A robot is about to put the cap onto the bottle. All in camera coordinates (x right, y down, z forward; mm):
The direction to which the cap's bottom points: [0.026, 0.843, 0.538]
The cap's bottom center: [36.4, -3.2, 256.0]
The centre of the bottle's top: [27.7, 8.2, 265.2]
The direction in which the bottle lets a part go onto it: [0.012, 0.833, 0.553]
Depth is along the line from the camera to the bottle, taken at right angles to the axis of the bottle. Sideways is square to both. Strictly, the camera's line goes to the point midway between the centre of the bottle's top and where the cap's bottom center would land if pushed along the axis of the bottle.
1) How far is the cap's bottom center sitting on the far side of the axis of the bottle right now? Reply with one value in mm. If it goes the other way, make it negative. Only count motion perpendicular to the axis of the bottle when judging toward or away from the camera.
-0.1
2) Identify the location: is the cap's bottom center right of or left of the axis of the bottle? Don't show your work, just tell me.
Right
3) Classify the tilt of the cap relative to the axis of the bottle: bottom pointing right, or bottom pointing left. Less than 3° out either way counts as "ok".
ok
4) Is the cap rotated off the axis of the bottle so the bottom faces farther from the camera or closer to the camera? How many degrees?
Closer, 1°
